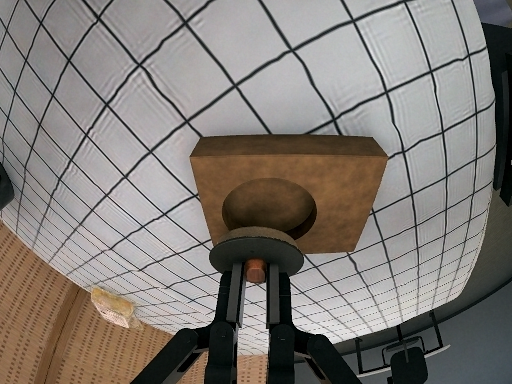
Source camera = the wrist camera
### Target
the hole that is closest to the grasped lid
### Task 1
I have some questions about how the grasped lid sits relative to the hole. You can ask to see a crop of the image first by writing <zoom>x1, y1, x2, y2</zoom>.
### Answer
<zoom>150, 130, 340, 320</zoom>
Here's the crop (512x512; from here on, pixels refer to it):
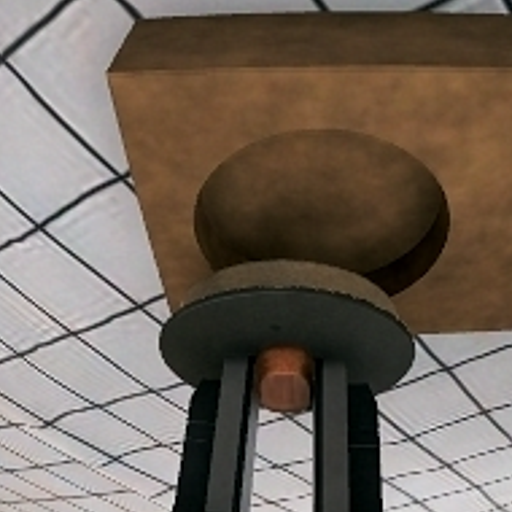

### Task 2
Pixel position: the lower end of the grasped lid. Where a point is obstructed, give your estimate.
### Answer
(288, 322)

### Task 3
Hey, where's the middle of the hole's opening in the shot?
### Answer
(321, 233)

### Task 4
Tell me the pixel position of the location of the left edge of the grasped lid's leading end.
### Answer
(180, 317)

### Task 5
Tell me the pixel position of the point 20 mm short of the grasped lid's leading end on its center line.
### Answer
(285, 396)

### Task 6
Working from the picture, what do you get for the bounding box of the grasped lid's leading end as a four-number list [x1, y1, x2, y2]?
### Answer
[180, 257, 396, 370]

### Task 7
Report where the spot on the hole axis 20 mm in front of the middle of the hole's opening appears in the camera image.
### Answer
(321, 299)

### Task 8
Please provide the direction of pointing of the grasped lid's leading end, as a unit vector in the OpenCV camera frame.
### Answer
[0.04, -0.70, 0.71]

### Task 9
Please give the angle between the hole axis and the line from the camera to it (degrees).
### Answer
45°

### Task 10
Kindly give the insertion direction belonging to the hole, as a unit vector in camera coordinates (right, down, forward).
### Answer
[0.05, -0.63, 0.77]

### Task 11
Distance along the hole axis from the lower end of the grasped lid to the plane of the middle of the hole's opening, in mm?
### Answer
13.8 mm

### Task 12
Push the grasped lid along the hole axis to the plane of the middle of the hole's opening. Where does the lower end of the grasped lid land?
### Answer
(290, 279)

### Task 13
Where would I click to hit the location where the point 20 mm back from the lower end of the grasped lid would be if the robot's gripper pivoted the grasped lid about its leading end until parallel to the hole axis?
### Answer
(284, 393)

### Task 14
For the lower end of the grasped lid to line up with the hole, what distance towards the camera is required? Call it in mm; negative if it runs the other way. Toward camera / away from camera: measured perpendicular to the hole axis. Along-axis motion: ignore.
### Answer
17.2

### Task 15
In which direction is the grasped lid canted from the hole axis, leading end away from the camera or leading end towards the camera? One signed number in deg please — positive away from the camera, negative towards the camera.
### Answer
-5

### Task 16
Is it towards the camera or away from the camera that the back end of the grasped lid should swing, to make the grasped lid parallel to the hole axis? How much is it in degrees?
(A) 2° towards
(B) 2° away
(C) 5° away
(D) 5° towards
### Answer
D
